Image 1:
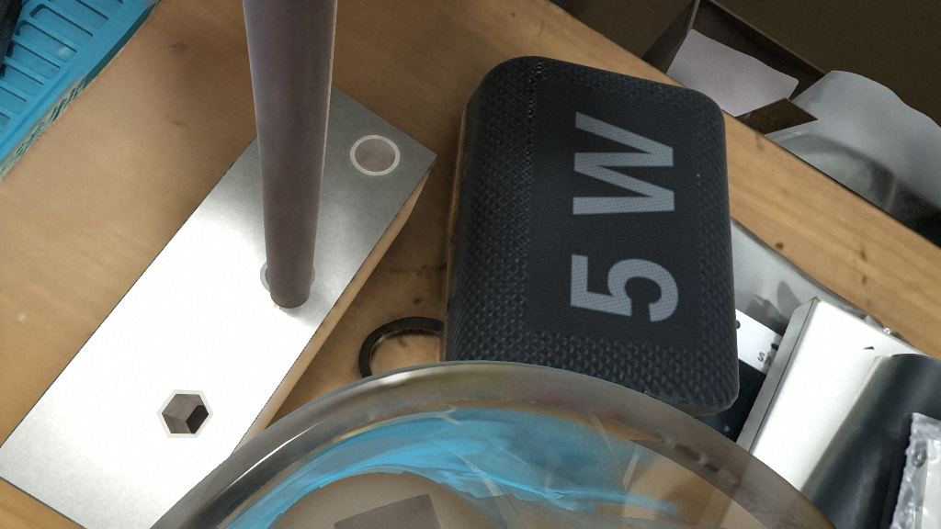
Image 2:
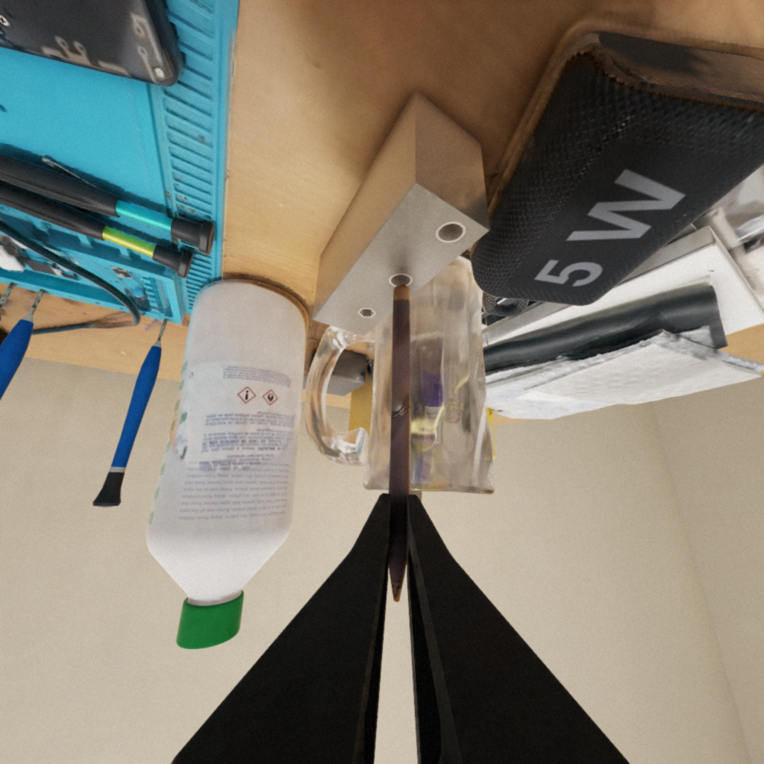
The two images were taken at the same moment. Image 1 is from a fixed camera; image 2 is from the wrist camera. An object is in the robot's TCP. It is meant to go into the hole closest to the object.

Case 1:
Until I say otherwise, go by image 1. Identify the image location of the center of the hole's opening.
(287, 274)
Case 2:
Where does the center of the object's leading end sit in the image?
(290, 293)
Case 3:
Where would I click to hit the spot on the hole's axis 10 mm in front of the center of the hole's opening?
(287, 261)
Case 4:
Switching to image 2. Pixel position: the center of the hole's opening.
(400, 280)
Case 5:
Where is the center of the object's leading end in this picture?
(401, 288)
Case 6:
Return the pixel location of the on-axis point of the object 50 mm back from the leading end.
(400, 385)
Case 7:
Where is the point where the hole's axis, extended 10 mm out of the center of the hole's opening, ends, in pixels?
(400, 298)
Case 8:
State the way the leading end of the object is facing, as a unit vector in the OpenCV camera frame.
[0.04, -0.92, 0.39]
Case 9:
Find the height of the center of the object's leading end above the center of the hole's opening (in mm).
1.2 mm
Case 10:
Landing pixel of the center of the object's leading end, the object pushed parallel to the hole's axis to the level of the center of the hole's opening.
(401, 286)
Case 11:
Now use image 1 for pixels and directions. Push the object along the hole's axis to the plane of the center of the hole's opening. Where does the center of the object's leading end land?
(290, 294)
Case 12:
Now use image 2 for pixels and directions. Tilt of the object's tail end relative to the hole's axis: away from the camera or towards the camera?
Towards
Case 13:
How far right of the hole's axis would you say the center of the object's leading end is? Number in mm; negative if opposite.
0.6
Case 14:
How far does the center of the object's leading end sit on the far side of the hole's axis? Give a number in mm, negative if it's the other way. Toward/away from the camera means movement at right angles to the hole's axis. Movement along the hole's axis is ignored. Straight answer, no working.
4.3
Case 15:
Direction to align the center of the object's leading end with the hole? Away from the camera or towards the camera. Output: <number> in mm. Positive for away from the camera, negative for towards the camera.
-4.3
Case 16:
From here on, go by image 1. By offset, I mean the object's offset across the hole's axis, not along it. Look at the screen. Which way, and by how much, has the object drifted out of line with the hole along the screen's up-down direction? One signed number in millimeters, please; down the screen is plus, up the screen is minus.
+4.2 mm
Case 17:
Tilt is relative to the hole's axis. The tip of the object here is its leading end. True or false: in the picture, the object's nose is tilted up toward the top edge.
False
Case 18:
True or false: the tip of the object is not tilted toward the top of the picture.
True
